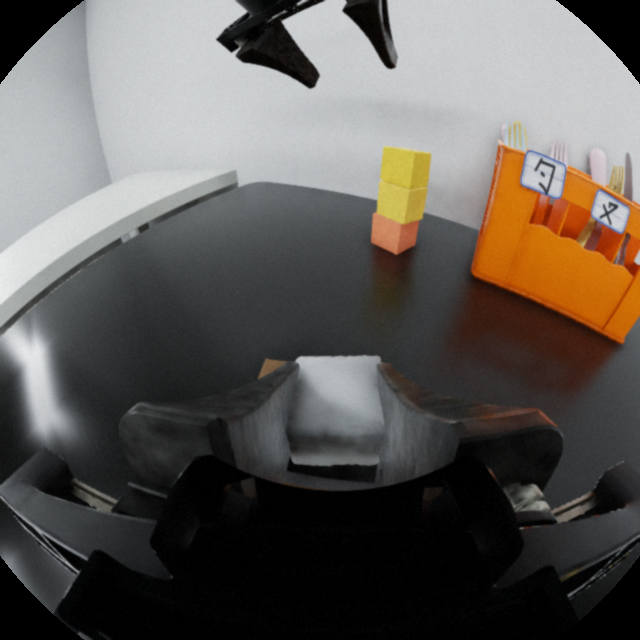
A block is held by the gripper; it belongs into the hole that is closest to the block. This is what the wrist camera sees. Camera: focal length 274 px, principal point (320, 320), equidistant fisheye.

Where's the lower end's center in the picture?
(335, 429)

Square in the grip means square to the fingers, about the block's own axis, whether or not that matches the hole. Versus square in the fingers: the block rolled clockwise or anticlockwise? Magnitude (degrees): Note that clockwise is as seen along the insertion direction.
0°

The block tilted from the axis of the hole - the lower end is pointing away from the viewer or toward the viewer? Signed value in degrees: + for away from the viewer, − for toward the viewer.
-6

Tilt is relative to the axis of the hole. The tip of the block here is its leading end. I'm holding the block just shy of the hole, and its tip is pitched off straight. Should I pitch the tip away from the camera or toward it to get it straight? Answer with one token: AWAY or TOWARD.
AWAY

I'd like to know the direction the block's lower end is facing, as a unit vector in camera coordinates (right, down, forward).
[0.04, 0.79, 0.61]

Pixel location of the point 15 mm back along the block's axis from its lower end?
(335, 409)

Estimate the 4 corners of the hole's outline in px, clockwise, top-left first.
(300, 386), (386, 397), (379, 484), (277, 469)

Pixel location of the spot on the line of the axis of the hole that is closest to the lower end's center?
(336, 431)

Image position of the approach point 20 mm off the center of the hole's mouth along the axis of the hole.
(337, 411)

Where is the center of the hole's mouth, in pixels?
(336, 432)

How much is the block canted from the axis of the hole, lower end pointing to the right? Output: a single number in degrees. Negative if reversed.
1

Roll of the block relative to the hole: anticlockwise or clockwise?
Anticlockwise

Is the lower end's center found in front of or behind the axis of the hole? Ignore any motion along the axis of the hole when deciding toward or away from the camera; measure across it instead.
Behind

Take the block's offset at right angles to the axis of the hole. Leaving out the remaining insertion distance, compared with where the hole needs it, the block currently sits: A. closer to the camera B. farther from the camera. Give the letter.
B

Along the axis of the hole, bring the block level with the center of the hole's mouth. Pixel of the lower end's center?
(335, 430)
